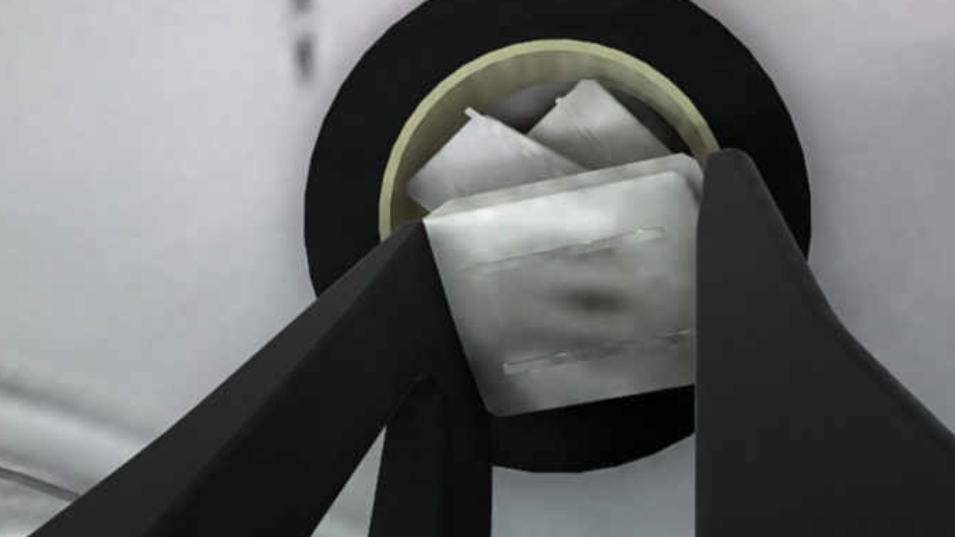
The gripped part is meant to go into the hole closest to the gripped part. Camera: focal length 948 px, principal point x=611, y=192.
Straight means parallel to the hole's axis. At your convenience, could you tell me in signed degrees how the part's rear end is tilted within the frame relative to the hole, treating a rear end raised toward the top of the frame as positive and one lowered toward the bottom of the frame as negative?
-17°
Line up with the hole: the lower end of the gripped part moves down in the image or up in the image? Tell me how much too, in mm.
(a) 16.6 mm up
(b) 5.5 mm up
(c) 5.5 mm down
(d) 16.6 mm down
b
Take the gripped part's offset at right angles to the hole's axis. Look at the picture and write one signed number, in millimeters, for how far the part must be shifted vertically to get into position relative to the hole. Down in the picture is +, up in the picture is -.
-5.5 mm
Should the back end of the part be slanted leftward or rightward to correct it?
It should be slanted rightward.
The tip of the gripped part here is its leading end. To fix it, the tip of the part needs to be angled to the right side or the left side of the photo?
It needs to be angled to the left side.
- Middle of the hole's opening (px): x=554, y=215
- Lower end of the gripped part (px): x=605, y=267
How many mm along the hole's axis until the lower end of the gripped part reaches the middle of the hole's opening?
Can't tell exactly when looking along the axis: about 4 to 16 mm. A side view would help.
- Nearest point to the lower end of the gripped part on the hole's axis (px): x=544, y=212
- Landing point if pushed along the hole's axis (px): x=609, y=264
